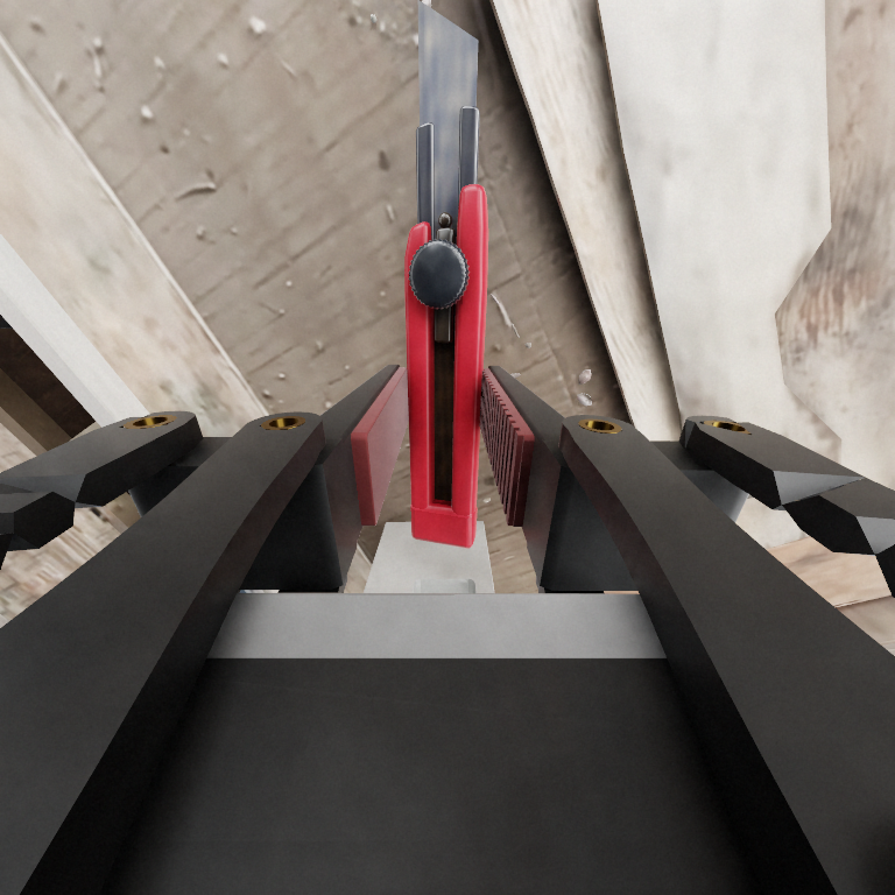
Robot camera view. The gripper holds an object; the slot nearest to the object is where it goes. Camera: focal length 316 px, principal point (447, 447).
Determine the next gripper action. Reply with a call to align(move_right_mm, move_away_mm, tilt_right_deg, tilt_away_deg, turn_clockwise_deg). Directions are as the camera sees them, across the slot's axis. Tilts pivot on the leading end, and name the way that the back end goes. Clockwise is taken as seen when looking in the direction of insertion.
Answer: align(-0.4, -4.8, -2, -2, -15)
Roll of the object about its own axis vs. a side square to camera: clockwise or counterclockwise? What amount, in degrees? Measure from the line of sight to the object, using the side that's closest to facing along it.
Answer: 15.9° clockwise
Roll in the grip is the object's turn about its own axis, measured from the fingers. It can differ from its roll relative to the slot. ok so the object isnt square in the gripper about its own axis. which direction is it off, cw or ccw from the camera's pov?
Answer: cw
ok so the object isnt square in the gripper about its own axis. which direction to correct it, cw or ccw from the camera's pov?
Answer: ccw
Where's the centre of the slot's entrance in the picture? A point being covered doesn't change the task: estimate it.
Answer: (444, 588)
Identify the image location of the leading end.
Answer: (443, 539)
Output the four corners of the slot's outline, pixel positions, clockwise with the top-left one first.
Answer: (414, 579), (474, 578), (476, 599), (411, 599)
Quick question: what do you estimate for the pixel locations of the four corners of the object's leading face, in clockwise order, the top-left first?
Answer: (418, 527), (475, 537), (471, 551), (410, 540)
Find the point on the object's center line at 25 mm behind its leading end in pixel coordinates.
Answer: (443, 491)
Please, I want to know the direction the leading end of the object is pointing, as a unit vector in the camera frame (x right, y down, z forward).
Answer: [-0.01, 0.94, 0.34]
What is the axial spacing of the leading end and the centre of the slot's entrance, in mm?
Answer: 25.6
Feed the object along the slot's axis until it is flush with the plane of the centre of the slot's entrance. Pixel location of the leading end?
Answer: (444, 581)
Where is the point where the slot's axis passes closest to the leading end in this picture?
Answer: (442, 545)
